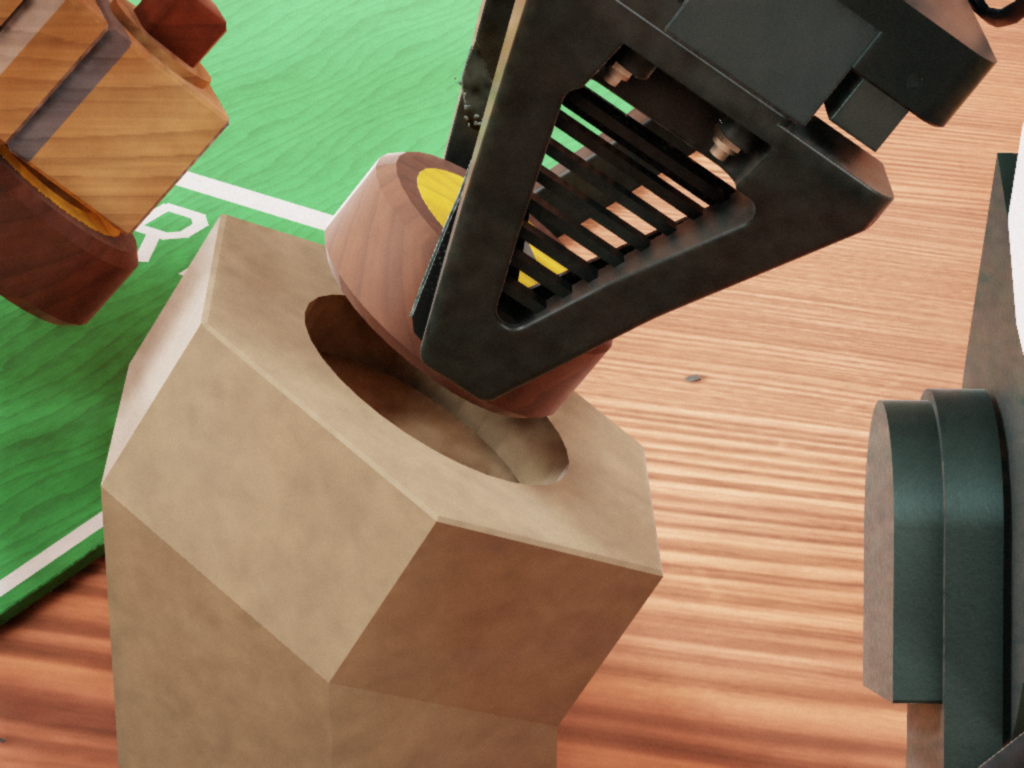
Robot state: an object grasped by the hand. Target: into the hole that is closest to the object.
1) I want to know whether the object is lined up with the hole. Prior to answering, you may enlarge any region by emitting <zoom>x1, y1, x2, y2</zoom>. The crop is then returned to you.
<zoom>210, 60, 690, 540</zoom>
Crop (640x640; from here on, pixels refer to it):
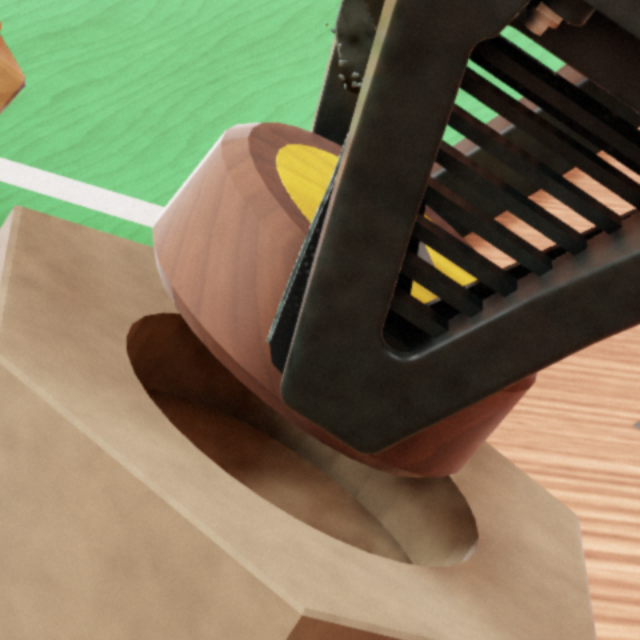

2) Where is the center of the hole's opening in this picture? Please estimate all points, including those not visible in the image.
(304,437)

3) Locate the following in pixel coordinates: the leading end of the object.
(300,354)

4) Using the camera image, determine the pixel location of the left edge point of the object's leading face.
(152,236)

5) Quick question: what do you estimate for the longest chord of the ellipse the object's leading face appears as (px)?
376

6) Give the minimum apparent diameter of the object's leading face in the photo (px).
121

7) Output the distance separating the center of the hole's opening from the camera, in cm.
52.3 cm

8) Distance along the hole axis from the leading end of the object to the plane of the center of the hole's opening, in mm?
3 mm

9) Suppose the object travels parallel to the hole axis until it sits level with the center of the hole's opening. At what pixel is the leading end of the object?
(287,375)

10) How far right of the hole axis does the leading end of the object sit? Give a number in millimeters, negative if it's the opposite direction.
-6

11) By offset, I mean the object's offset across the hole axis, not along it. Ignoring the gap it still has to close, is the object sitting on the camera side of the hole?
No

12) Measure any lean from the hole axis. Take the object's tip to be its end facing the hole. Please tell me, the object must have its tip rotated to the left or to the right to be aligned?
To the right.

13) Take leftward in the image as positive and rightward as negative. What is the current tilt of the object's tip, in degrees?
6°

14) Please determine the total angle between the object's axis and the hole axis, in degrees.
6
